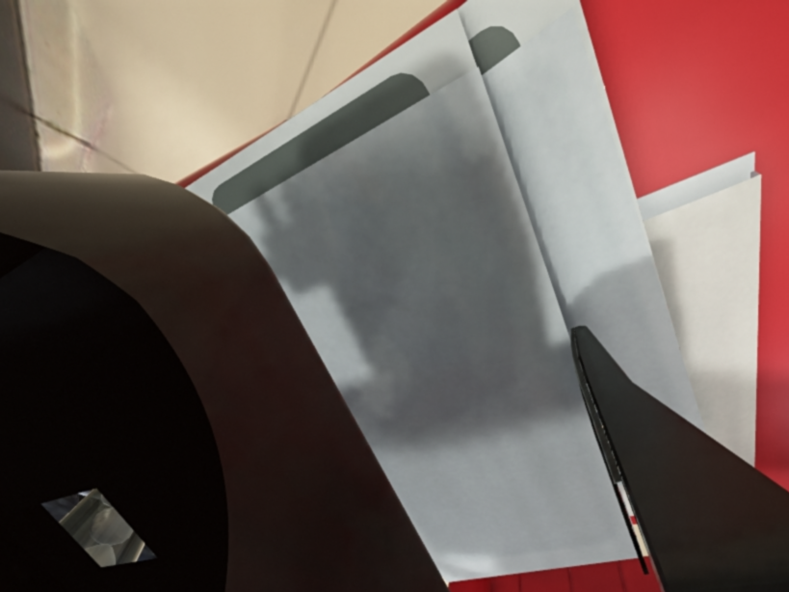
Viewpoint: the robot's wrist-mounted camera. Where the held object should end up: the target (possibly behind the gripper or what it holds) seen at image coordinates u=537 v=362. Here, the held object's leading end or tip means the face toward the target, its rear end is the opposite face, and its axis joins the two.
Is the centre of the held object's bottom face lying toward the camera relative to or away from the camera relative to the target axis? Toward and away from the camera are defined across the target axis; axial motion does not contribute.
away
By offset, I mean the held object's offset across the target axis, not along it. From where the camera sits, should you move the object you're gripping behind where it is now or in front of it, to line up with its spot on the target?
In front
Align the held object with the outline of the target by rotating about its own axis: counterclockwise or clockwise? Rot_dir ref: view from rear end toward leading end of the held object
counterclockwise
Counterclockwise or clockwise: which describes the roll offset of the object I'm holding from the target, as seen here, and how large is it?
Clockwise, 6°.
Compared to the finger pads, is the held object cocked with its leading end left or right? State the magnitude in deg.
Hard to tell from this view: somewhere between 29 deg left and 9 deg right. A closer look or another angle would help.
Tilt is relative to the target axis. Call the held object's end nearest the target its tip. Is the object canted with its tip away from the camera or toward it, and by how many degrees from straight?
Tip away from the camera, 9°
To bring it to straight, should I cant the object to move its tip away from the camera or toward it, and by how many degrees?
Tip toward the camera, 9°
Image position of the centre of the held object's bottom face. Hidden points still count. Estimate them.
[451, 411]
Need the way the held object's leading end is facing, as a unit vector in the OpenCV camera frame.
[0.14, -0.53, 0.84]
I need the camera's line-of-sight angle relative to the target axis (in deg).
41 deg
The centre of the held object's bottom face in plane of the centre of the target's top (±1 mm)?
no
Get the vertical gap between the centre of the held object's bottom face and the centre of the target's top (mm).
19.0 mm
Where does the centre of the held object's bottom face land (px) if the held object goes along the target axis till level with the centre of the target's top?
[454, 372]
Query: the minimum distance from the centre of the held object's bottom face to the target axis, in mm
29.2 mm
